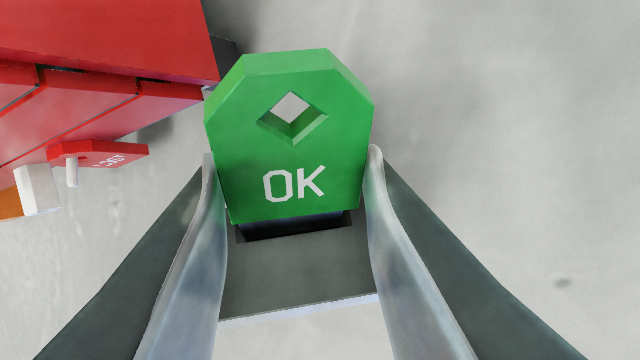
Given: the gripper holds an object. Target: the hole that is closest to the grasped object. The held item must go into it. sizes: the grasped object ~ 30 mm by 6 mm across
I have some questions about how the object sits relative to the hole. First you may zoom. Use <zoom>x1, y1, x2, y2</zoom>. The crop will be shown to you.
<zoom>160, 0, 480, 320</zoom>
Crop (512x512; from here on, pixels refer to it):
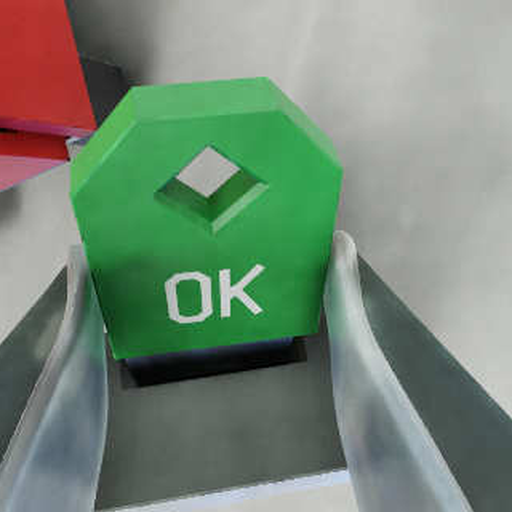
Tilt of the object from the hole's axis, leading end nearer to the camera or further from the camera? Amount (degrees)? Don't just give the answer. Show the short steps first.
If it were straight, the object would be seen about 19° from end-on
It's seen about 36° from end-on
Its back end leans 36 - 19 = 17° further from the camera, so its leading end points nearer to the camera
Answer: 17° nearer
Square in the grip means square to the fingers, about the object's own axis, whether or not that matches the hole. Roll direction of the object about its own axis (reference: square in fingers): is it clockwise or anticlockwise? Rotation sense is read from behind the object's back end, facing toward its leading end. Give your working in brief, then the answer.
Across its leading end, its midline runs from (113, 343) to (313, 318)
Square in the fingers, that would run from (114, 335) to (315, 326)
So it's rolled about 6° anticlockwise
Answer: Anticlockwise
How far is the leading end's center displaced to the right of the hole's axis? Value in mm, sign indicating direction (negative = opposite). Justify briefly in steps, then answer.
Leading end at (215, 331), hole at (213, 355)
Gap along the axis ≈ 12.2 mm
Pushed straight in, it lands at (215, 354)
Its miss has a component of 2.2 px to the right
Scale that way ≈ 6.0 px/mm
Offset = 2.2 / 6.0 = 0.4 mm
Answer: 0.4
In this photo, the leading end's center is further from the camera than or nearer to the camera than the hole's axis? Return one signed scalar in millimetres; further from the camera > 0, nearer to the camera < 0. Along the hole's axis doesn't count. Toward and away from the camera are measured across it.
0.1
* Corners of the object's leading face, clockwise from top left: (113, 327), (309, 303), (318, 334), (114, 360)
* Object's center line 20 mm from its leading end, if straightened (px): (215, 277)
